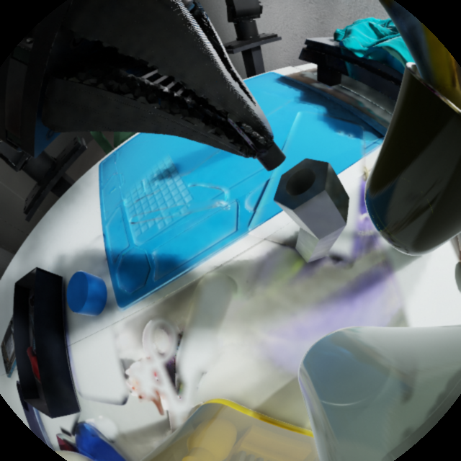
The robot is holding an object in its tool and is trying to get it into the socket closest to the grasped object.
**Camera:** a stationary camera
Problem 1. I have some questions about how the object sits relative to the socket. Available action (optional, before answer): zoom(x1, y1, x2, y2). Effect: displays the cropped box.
zoom(240, 120, 340, 220)
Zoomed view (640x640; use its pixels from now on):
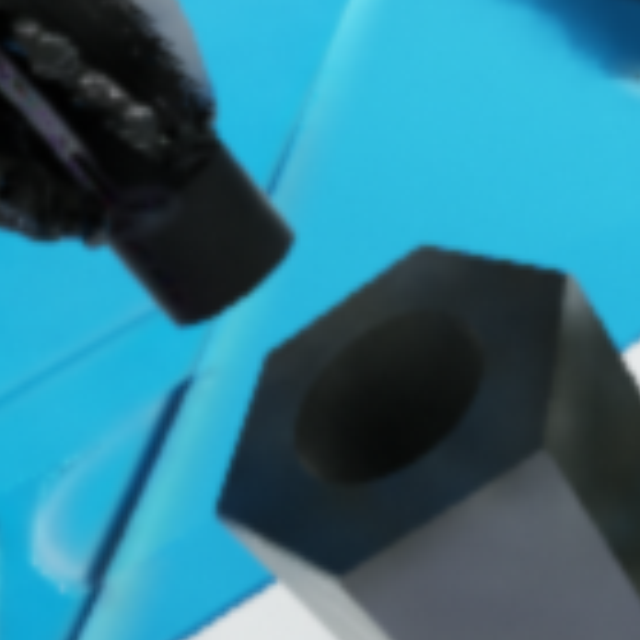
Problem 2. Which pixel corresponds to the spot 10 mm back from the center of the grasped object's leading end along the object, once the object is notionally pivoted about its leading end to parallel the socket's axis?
(137, 175)
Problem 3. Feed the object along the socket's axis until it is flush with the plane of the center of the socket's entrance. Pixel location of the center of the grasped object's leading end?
(306, 359)
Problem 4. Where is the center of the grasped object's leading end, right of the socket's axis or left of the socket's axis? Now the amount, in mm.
left, 2.7 mm
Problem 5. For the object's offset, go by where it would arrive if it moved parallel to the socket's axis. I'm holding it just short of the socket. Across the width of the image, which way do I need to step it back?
To the right.
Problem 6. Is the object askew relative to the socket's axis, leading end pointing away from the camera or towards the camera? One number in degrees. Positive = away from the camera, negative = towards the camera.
-9.8
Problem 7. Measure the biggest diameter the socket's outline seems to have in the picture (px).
220 px
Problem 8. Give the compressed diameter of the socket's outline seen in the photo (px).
134 px
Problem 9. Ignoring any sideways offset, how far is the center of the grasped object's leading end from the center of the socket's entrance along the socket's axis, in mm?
8.8 mm
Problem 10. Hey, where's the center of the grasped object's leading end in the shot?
(233, 277)
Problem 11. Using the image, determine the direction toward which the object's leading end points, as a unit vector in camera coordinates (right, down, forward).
[0.68, 0.62, 0.39]
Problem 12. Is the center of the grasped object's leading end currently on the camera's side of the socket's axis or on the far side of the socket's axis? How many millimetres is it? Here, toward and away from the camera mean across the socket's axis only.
far side, 9.3 mm
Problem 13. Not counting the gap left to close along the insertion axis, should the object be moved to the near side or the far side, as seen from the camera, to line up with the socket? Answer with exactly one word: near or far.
near
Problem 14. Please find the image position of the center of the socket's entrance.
(386, 393)
